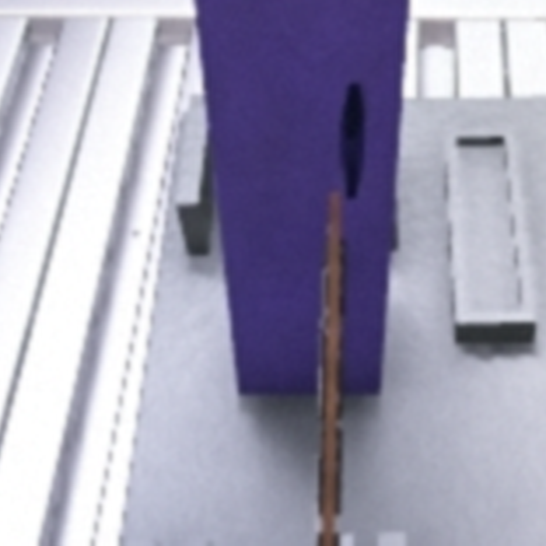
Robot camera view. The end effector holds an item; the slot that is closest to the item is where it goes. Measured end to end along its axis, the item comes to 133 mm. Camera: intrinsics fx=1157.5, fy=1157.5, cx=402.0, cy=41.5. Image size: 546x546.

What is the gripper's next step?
Tilt the item's rear end 21 degrees to the near side, pivoting on its leading end. Shift the item 0.0025 m right and 0.0028 m to the far side. Then guide it straight in.
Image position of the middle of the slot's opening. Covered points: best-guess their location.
[352, 144]
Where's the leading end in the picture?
[335, 217]
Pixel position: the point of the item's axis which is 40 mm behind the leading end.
[330, 491]
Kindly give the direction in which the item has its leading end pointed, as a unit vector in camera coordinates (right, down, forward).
[0.00, -0.92, 0.39]
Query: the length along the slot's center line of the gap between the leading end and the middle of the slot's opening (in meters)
0.0169 m
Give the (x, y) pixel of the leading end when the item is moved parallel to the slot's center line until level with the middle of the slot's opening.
[337, 133]
